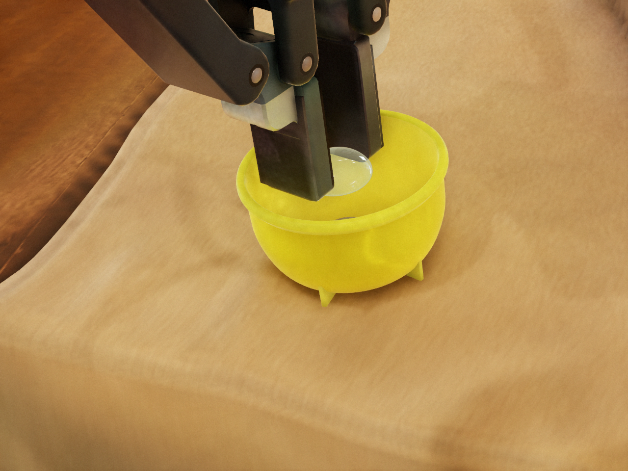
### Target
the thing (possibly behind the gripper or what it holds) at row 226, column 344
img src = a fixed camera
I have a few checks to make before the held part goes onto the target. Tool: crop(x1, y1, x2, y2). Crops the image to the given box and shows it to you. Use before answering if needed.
crop(280, 120, 400, 240)
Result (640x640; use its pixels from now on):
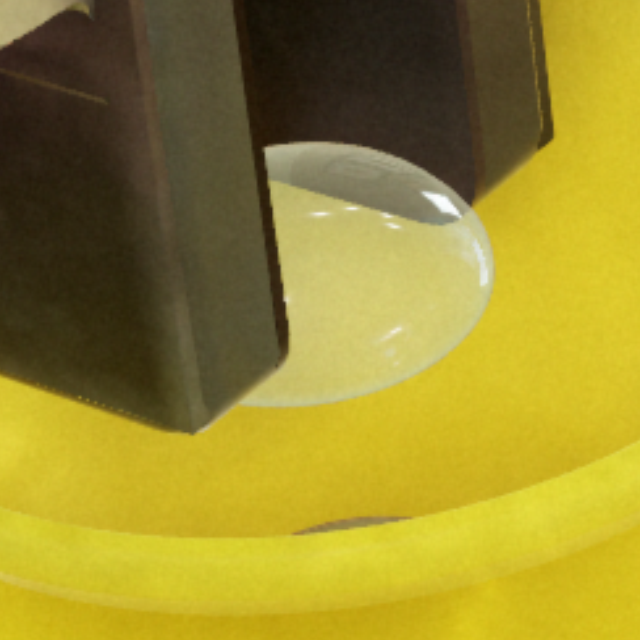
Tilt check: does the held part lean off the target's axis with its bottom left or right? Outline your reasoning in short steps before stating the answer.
Bottom at x=303, y=321
10 mm back along its center line: x=288, y=161
If it were straight, that would be at x=277, y=161
The difference has a component of 11.0 px right
At about 19.24 px/mm, that's 11.0 / 19.24 = 0.6 mm
Its top leans asin(0.6 / 10) = 3° that way, so its bottom points left
=> left
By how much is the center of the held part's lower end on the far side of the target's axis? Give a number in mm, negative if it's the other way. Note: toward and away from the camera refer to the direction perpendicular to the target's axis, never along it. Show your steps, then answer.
Bottom at x=303, y=321, target at x=345, y=567
Gap along the axis ≈ 15.9 mm
Pushed straight on, it lands at x=344, y=565
Its miss has a component of 2.0 px away from the camera
Scale that way ≈ 10.57 px/mm
Offset = 2.0 / 10.57 = 0.2 mm
=> +0.2
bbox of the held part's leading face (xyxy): [116, 218, 491, 428]
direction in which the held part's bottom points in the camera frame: [0.09, 0.81, 0.58]
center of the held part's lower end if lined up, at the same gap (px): x=304, y=323
